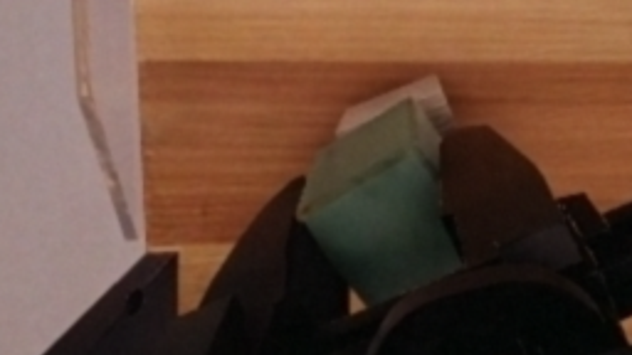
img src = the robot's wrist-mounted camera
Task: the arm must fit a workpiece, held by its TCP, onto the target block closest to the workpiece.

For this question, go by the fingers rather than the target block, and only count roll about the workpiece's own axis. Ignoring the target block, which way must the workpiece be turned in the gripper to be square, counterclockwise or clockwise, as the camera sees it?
It must be turned clockwise in the gripper.

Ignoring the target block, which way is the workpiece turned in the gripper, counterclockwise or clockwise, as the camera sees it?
It's turned counterclockwise in the gripper.

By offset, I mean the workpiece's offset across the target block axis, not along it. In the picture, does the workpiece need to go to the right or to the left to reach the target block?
It needs to go to the right.

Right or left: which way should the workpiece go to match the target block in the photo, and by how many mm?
Right, 3.5 mm

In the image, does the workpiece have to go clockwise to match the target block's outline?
Yes.

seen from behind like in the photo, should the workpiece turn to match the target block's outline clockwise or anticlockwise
clockwise

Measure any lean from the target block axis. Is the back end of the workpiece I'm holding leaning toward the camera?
No.

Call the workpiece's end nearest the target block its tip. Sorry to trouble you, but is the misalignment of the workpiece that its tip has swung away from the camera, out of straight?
No

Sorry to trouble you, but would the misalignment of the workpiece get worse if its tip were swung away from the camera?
No
